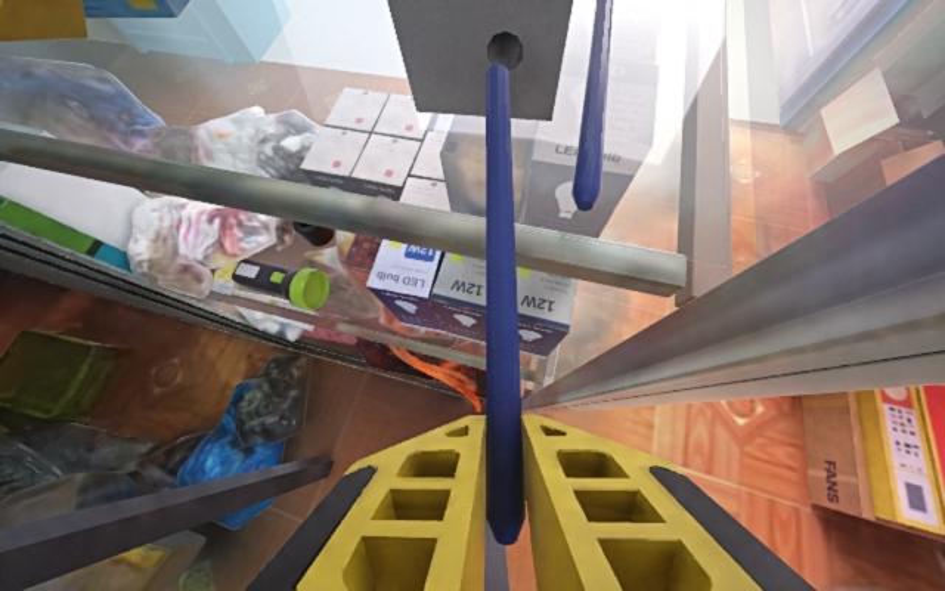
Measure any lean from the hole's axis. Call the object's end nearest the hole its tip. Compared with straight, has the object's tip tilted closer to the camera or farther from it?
Closer to the camera.

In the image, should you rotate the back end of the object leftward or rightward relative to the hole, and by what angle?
Leftward, 12.2°

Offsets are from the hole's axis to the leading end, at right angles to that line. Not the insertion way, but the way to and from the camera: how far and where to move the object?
5.2 mm farther from the camera
